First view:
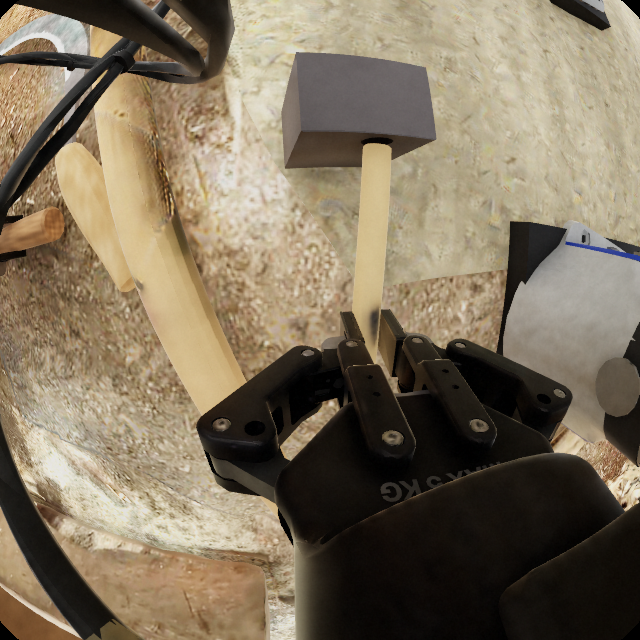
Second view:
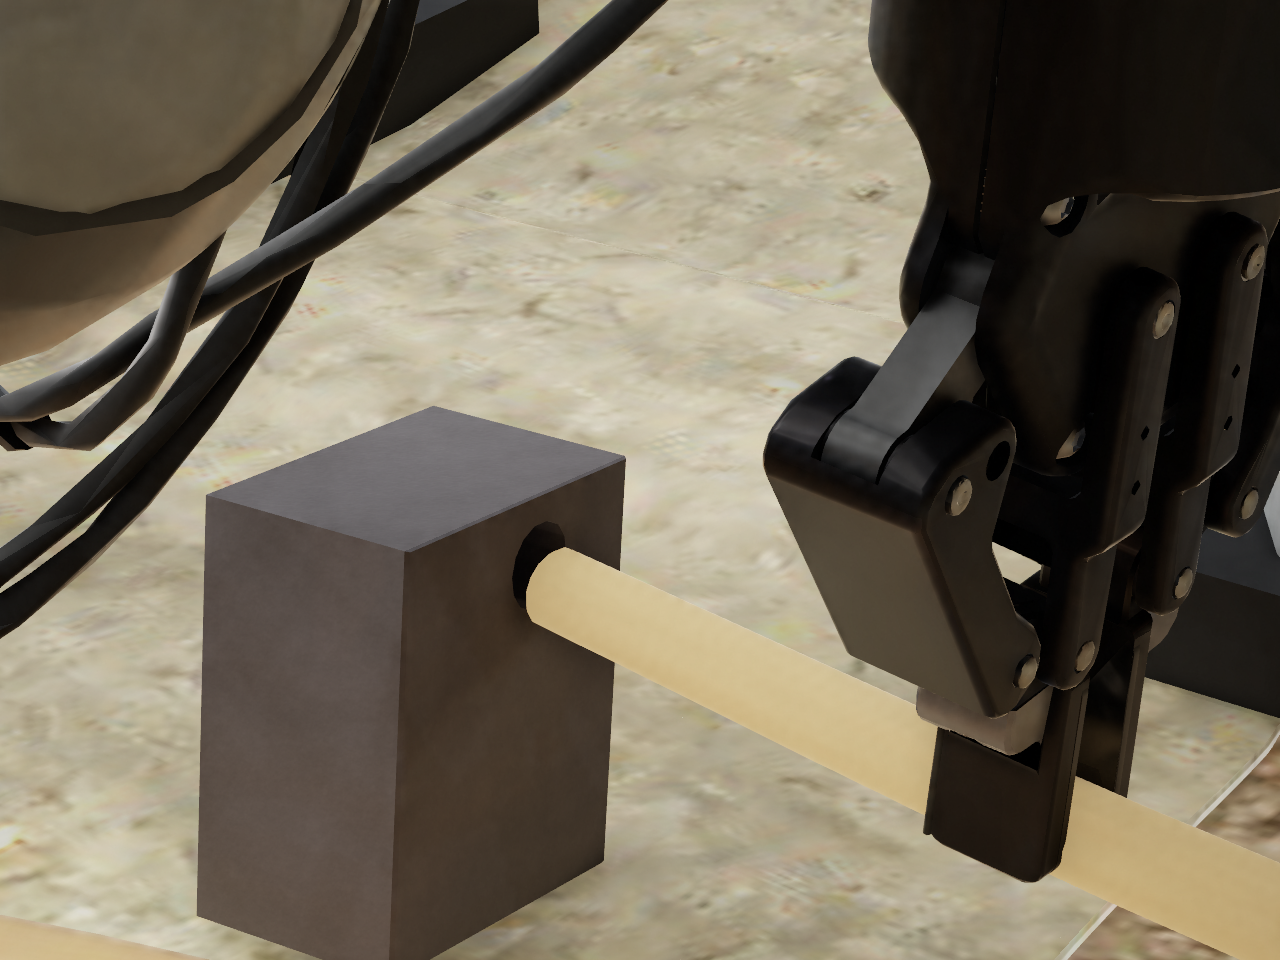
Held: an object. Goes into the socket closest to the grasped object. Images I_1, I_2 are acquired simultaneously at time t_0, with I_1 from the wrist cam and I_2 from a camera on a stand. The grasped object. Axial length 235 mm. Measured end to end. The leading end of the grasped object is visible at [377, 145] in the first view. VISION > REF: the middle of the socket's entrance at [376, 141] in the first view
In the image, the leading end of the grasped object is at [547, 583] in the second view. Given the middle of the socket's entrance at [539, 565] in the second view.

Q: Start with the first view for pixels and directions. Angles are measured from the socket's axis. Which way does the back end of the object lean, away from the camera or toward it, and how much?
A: Away from the camera, 5 degrees.

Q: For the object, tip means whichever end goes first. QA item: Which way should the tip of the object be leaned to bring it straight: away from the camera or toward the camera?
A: The tip should be leaned 5° away from the camera.

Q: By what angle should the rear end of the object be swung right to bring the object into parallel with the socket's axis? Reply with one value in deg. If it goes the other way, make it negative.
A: 5

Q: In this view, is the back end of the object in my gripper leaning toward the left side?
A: Yes

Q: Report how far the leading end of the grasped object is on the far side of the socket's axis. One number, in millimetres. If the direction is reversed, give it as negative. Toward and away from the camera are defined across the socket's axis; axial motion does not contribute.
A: 3.7

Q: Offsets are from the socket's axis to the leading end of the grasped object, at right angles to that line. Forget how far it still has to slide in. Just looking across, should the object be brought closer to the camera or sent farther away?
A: closer
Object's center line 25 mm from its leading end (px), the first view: [376, 194]
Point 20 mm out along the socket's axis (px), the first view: [380, 181]
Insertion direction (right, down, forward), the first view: [-0.07, -0.95, -0.29]
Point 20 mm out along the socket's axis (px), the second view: [638, 593]
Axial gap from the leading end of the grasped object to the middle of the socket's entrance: 0.8 mm
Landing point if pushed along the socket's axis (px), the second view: [543, 582]
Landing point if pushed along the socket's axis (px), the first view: [377, 143]
